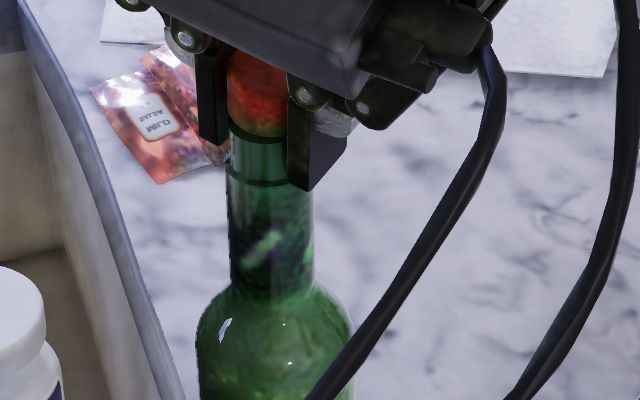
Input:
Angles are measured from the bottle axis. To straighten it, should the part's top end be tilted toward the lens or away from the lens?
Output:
Away from the lens, 12 degrees.
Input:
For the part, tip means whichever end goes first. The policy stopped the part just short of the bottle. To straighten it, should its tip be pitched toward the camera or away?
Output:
Its tip should be pitched toward the camera.
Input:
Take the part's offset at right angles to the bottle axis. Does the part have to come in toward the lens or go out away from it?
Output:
in
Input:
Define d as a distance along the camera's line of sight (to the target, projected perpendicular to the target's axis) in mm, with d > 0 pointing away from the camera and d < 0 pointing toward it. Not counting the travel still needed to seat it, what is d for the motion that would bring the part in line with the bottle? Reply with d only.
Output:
-2
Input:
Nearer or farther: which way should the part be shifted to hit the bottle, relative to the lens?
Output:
Nearer
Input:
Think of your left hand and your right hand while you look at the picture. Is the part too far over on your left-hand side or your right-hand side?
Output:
It's too far over on the right-hand side.
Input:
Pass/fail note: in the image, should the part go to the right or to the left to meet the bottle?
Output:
To the left
